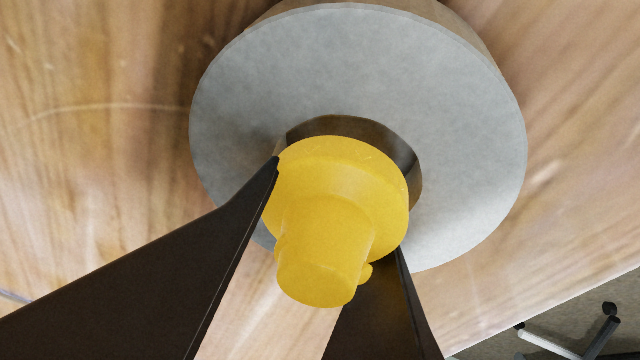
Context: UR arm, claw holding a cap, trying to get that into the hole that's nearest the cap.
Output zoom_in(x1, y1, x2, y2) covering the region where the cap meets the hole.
zoom_in(250, 30, 520, 300)
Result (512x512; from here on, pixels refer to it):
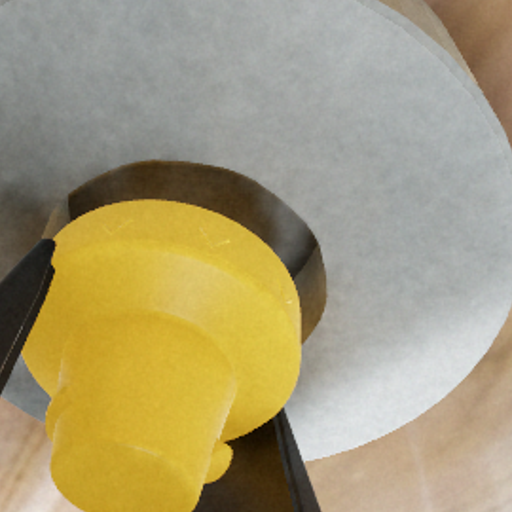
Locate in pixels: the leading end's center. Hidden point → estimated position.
x=163, y=312
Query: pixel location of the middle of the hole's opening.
x=177, y=288
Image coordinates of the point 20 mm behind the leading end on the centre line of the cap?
x=138, y=416
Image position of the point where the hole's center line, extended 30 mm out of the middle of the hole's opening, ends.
x=143, y=455
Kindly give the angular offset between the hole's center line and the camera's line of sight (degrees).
41 deg
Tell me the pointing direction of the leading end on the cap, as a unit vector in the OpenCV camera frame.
[0.19, -0.63, 0.75]
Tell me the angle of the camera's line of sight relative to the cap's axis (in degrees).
43 deg
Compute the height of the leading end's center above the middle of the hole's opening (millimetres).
1.7 mm
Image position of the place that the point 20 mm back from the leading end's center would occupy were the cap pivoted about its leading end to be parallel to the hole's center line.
x=140, y=416
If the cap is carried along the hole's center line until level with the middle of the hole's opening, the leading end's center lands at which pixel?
x=164, y=305
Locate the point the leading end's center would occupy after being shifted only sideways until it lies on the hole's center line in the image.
x=175, y=296
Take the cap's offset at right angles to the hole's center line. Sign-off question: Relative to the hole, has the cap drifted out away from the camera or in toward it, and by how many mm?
Out away from the camera, 3.8 mm
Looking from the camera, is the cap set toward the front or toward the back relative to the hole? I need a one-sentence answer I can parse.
It is set toward the back.
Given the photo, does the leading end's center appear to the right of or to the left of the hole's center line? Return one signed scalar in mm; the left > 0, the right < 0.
1.3
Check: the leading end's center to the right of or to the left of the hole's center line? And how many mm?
left, 1.3 mm
